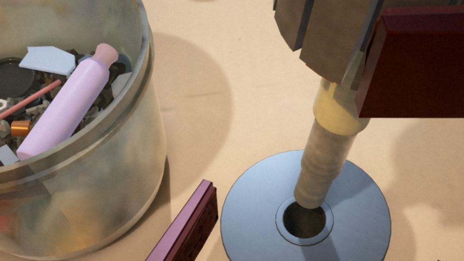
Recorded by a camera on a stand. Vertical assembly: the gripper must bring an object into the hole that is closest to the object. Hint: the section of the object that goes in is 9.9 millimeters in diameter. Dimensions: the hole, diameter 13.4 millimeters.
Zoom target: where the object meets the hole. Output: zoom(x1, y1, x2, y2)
zoom(250, 120, 390, 260)
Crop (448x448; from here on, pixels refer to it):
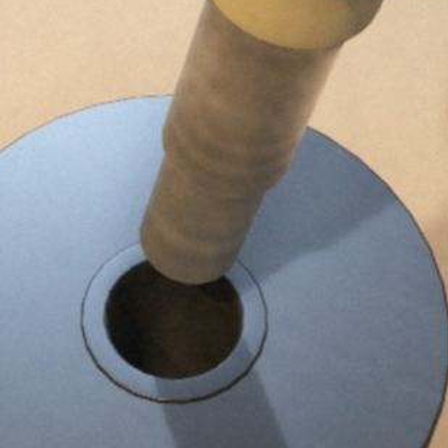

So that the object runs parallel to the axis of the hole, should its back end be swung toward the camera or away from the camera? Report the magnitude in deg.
0°

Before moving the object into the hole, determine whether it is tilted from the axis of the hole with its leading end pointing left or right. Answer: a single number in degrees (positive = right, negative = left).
-11

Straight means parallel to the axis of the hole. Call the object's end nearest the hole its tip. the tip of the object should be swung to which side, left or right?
right

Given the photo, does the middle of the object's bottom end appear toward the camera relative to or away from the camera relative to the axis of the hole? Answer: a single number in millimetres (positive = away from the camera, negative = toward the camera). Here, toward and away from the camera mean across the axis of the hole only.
3

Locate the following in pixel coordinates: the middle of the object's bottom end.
[187, 244]

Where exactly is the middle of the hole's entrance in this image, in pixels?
[173, 316]

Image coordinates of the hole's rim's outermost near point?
[173, 378]

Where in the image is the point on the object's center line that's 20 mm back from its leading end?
[228, 136]

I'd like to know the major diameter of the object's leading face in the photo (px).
102

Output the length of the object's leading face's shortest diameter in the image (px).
85

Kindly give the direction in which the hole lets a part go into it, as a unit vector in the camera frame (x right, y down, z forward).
[0.10, 0.58, 0.81]

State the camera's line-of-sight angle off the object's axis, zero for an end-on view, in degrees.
31

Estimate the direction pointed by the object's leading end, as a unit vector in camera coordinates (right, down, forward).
[-0.09, 0.57, 0.82]

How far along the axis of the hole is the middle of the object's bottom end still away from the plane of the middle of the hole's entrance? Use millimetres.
9 mm

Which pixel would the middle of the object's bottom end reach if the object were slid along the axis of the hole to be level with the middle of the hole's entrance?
[187, 287]
